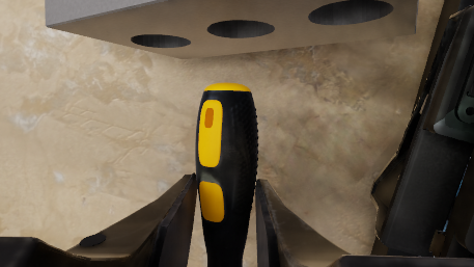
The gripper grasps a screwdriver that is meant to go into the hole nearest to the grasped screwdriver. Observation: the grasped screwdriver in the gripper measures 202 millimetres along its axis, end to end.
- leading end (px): (227, 82)
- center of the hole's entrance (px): (240, 30)
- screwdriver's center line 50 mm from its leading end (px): (226, 191)
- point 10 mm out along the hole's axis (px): (240, 51)
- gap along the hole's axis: 24.8 mm
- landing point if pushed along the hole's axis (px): (227, 28)
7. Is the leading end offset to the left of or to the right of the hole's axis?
left
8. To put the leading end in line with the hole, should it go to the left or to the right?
right
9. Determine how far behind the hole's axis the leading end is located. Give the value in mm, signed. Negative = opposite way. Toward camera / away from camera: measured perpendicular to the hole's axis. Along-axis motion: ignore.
-2.8
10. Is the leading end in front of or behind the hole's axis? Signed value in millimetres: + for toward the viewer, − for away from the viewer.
2.8
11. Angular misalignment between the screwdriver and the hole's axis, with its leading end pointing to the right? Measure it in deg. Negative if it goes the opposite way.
1
